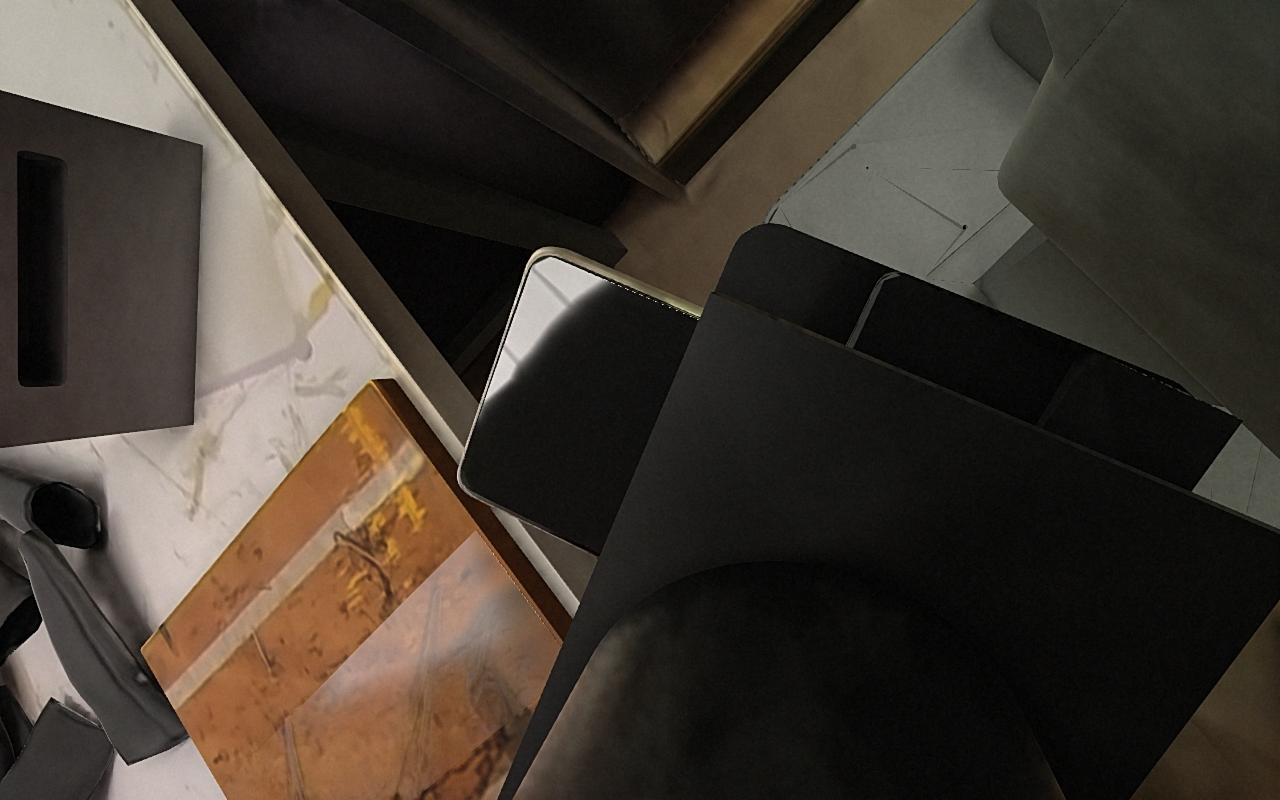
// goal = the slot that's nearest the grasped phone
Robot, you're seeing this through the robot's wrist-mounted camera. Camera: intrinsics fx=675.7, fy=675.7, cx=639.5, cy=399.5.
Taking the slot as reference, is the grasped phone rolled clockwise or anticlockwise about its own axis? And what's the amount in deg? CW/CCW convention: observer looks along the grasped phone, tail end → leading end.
Anticlockwise, 4 deg
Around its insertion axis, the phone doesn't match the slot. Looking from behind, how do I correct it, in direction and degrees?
Clockwise by 4°
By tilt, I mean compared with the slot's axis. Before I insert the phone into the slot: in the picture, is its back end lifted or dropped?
Dropped
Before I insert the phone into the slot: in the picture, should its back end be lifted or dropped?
Lifted
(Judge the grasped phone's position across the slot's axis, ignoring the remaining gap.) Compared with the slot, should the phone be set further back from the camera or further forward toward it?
Further forward
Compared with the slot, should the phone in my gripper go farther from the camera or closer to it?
It should go closer to the camera.
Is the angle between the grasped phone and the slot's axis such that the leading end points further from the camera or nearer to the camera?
Nearer
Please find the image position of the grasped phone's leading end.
(496, 368)
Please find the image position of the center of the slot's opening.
(43, 273)
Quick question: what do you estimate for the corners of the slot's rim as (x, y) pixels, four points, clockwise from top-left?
(16, 148), (68, 159), (67, 385), (17, 388)
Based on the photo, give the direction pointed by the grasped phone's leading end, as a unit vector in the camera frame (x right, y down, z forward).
[-0.90, -0.41, 0.13]
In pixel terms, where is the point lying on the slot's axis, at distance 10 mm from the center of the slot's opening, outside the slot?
(61, 276)
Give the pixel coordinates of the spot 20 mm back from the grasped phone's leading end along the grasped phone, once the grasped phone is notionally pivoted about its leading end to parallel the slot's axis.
(558, 379)
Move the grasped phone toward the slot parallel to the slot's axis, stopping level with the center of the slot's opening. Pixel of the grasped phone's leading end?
(118, 300)
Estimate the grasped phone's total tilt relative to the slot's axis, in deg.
19 deg
